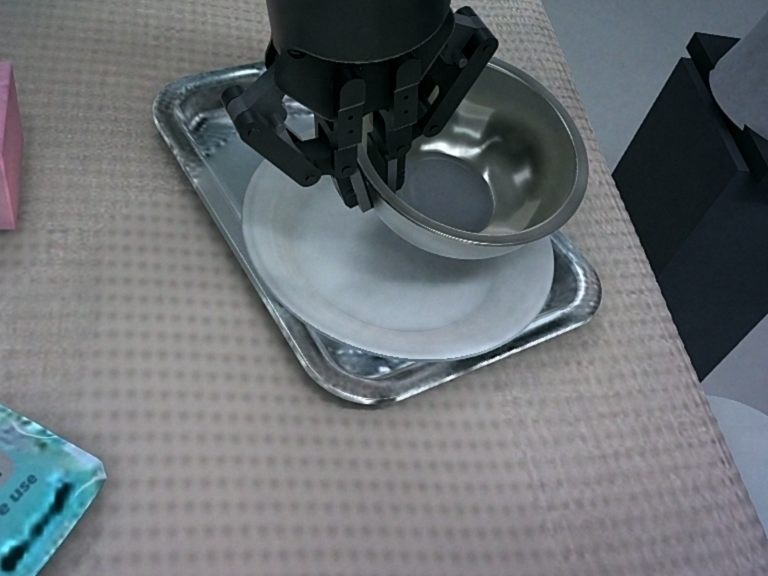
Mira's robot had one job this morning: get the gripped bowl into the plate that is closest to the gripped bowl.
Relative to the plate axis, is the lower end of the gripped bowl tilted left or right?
left

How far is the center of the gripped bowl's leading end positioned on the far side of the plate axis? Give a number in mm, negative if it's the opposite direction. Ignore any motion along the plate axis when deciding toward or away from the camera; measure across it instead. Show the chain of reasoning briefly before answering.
Lower end at (443, 195), plate at (403, 226)
Gap along the axis ≈ 6.1 mm
Pushed straight in, it lands at (440, 202)
Its miss has a component of 35.0 px farther from the camera
Scale that way ≈ 1.18 px/mm
Offset = 35.0 / 1.18 = 29.7 mm
Answer: 29.7

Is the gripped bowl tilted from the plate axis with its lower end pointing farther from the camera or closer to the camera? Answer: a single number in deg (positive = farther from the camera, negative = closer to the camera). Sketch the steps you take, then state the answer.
Lower end at (443, 195)
50 mm back along its center line: (469, 142)
If it were straight, that would be at (467, 132)
The difference has a component of 8.0 px closer to the camera
At about 1.15 px/mm, that's 8.0 / 1.15 = 7.0 mm
Its upper end leans asin(7.0 / 50) = 8° that way, so its lower end points farther from the camera
Answer: 8

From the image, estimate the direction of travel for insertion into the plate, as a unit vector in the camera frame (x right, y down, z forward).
[-0.21, 0.61, 0.76]

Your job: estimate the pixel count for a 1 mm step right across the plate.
1.7

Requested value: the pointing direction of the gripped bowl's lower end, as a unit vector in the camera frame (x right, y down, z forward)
[-0.22, 0.49, 0.84]
